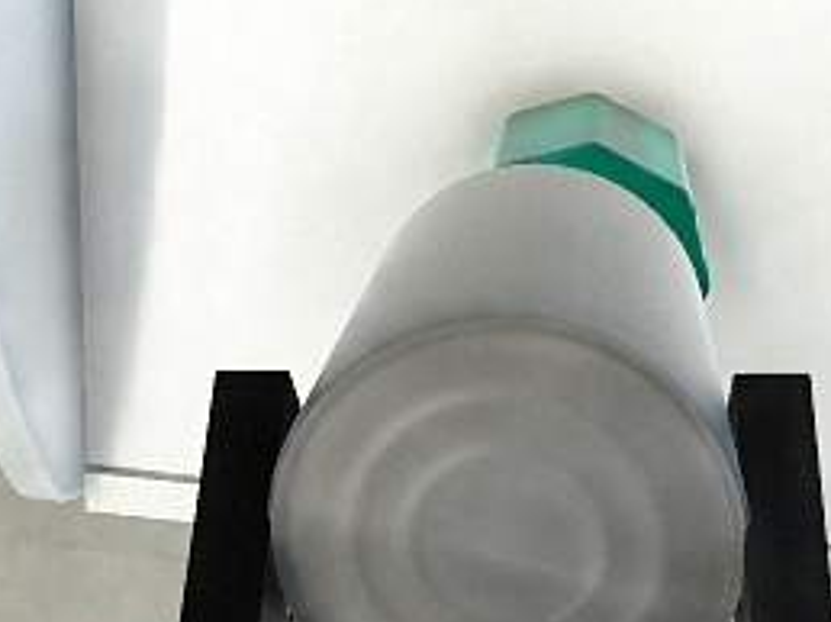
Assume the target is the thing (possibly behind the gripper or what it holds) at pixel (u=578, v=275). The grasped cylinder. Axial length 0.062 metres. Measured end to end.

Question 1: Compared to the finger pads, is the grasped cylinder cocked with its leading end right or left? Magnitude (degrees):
Right, 1°

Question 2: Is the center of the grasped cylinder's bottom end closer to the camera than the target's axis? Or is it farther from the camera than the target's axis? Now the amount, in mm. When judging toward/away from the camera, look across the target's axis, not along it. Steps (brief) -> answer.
Leading end at (534, 329), target at (578, 275)
Gap along the axis ≈ 39.8 mm
Pushed straight on, it lands at (545, 240)
Its miss has a component of 33.2 px closer to the camera
Scale that way ≈ 6.25 px/mm
Offset = 33.2 / 6.25 = 5.3 mm
So: Closer, 5.3 mm
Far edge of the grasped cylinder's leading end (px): (524, 481)
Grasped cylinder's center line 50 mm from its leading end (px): (512, 493)
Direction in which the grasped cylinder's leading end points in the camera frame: [0.07, -0.39, 0.92]
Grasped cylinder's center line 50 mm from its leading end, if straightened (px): (514, 507)
